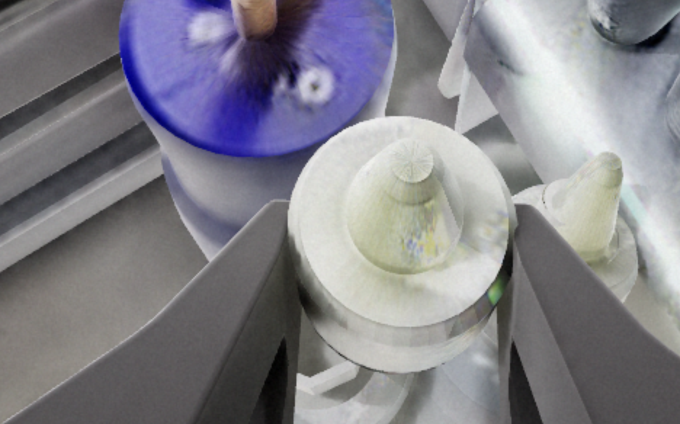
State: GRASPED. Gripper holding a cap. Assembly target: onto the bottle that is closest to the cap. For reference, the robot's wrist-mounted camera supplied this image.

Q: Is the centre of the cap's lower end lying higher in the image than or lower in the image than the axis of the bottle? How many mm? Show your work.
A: Leading end at (395, 274), bottle at (308, 323)
Gap along the axis ≈ 37.3 mm
Pushed straight on, it lands at (388, 316)
Its miss has a component of 7.4 px up in the image
Scale that way ≈ 6.94 px/mm
Offset = 7.4 / 6.94 = 1.1 mm
Answer: Higher, 1.1 mm

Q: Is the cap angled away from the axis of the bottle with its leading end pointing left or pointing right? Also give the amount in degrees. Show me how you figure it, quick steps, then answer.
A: Leading end at (395, 274)
30 mm back along its center line: (400, 190)
If it were straight, that would be at (404, 217)
The difference has a component of 3.9 px left
At about 11.54 px/mm, that's 3.9 / 11.54 = 0.3 mm
Its rear end leans asin(0.3 / 30) = 1° that way, so its leading end points right
Answer: Right, 1°

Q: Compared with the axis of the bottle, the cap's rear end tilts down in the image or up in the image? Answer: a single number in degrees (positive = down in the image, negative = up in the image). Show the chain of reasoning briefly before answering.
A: Leading end at (395, 274)
30 mm back along its center line: (400, 190)
If it were straight, that would be at (404, 217)
The difference has a component of 26.6 px up in the image
At about 11.26 px/mm, that's 26.6 / 11.26 = 2.4 mm
Its rear end leans asin(2.4 / 30) = 5° that way, so its leading end points down in the image
Answer: -5
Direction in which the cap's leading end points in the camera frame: [0.02, 0.37, 0.93]
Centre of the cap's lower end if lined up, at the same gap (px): (292, 283)
